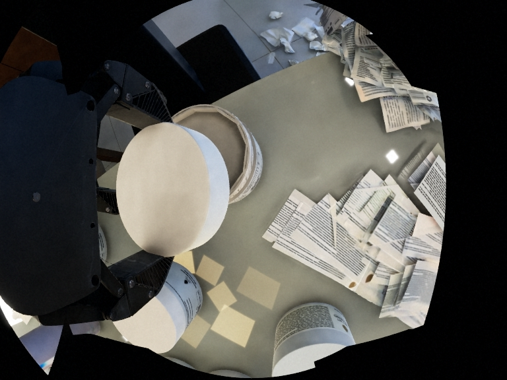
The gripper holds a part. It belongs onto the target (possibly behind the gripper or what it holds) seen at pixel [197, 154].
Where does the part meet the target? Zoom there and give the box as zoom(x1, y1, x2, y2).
zoom(80, 80, 330, 330)
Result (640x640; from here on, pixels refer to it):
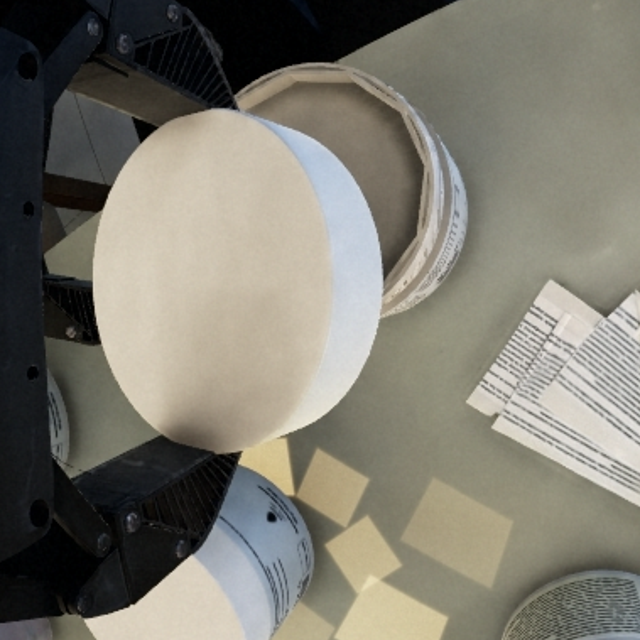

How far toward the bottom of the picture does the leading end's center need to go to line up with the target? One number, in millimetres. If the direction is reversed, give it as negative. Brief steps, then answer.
Leading end at (244, 280), target at (299, 191)
Gap along the axis ≈ 17.5 mm
Pushed straight on, it lands at (267, 279)
Its miss has a component of 92.7 px toward the bottom of the picture
Scale that way ≈ 2.87 px/mm
Offset = 92.7 / 2.87 = 32.3 mm
Answer: -32.3

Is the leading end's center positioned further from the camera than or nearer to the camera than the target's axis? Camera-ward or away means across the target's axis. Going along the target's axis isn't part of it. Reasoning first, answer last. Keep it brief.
Leading end at (244, 280), target at (299, 191)
Gap along the axis ≈ 17.5 mm
Pushed straight on, it lands at (267, 279)
Its miss has a component of 17.9 px further from the camera
Scale that way ≈ 2.58 px/mm
Offset = 17.9 / 2.58 = 6.9 mm
Answer: Further

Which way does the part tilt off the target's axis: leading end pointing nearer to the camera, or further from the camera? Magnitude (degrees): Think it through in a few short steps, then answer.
Leading end at (244, 280)
20 mm back along its center line: (202, 281)
If it were straight, that would be at (213, 281)
The difference has a component of 12.5 px further from the camera
At about 2.85 px/mm, that's 12.5 / 2.85 = 4.4 mm
Its tail end leans asin(4.4 / 20) = 13° that way, so its leading end points nearer to the camera
Answer: Nearer, 13°

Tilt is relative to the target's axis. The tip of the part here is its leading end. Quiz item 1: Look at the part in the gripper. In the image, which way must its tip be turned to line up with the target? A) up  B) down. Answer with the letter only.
B

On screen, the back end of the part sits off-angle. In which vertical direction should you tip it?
Up
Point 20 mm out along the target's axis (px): (276, 182)
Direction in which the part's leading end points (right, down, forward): [0.35, -0.01, 0.94]
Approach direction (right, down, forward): [0.13, -0.01, 0.99]
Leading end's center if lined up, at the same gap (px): (279, 183)
